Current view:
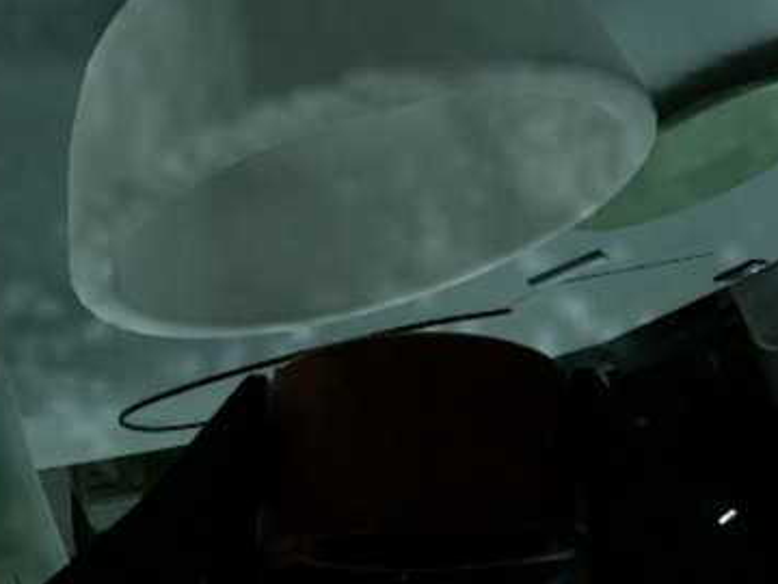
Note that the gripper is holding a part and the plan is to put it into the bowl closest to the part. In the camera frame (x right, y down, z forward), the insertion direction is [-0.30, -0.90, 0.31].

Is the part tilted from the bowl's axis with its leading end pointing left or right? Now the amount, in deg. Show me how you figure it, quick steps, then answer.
Leading end at (418, 393)
20 mm back along its center line: (422, 515)
If it were straight, that would be at (456, 511)
The difference has a component of 32.8 px left
At about 6.52 px/mm, that's 32.8 / 6.52 = 5.0 mm
Its back end leans asin(5.0 / 20) = 14° that way, so its leading end points right
=> 14 degrees right
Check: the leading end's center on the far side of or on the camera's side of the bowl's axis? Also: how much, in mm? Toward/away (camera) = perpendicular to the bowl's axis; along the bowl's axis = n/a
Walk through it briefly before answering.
Leading end at (418, 393), bowl at (378, 246)
Gap along the axis ≈ 24.4 mm
Pushed straight in, it lands at (376, 254)
Its miss has a component of 7.3 px away from the camera
Scale that way ≈ 1.77 px/mm
Offset = 7.3 / 1.77 = 4.1 mm
=> 4.1 mm to the far side
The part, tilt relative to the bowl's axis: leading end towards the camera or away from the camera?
Away
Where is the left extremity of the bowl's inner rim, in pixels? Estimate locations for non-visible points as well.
(135, 319)
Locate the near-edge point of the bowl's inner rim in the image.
(344, 124)
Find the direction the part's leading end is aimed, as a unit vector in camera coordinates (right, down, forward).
[-0.02, -0.81, 0.59]
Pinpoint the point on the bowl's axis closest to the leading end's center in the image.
(423, 390)
